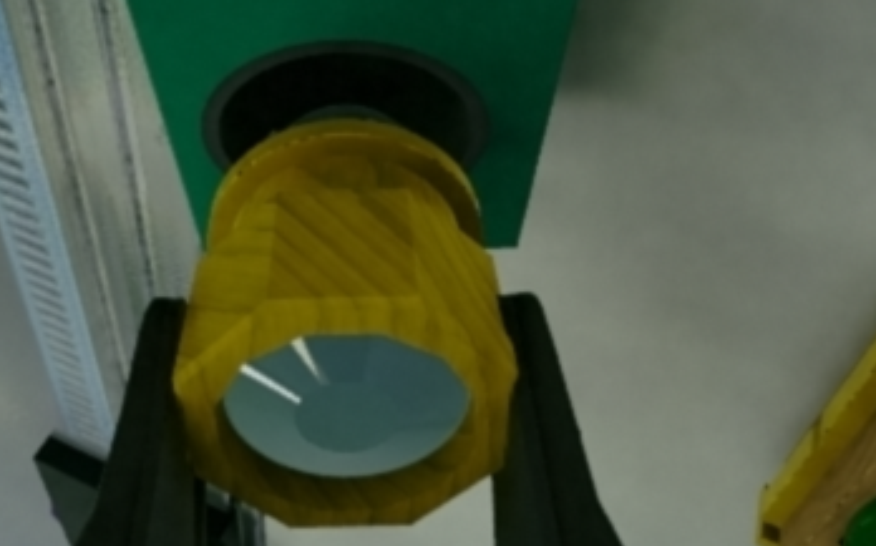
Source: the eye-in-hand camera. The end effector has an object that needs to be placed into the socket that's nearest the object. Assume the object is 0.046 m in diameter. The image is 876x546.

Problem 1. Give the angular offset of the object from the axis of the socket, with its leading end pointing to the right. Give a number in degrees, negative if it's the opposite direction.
-0.3
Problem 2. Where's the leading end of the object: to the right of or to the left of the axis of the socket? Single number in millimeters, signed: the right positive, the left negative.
0
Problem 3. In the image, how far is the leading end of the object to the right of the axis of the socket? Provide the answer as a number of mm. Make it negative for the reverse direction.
0
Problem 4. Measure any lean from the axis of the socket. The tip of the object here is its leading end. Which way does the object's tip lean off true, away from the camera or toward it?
Away
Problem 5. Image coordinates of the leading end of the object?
[345, 162]
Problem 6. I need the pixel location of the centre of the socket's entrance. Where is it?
[345, 137]
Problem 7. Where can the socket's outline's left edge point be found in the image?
[218, 137]
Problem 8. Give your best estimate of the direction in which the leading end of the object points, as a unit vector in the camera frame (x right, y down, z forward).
[-0.01, -0.51, 0.86]
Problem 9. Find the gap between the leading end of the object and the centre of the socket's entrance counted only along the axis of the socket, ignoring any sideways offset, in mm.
6
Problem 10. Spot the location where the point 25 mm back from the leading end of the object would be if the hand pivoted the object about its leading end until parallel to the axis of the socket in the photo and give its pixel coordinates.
[344, 280]
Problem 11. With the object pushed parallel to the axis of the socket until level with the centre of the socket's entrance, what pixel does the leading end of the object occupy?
[345, 137]
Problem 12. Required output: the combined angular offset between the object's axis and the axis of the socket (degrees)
20.7
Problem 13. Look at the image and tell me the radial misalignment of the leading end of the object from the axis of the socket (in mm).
0
